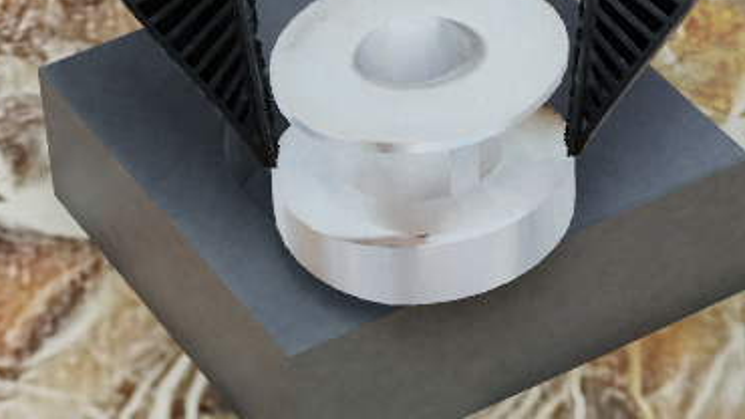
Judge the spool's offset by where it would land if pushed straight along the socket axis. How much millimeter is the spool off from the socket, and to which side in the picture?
8.6 mm to the right

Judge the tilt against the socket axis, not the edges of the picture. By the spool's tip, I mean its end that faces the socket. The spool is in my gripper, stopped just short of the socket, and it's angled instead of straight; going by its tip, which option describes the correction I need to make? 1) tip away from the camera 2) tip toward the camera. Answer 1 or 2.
1

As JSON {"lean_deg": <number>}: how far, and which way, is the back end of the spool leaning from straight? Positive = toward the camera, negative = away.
{"lean_deg": -4}

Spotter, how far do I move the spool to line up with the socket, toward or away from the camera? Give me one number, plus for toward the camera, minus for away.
-24.0 mm

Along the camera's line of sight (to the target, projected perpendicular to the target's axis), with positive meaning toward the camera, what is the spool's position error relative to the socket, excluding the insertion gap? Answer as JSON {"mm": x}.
{"mm": 24.0}

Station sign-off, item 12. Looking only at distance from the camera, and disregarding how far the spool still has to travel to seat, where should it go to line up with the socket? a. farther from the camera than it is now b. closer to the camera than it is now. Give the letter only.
a
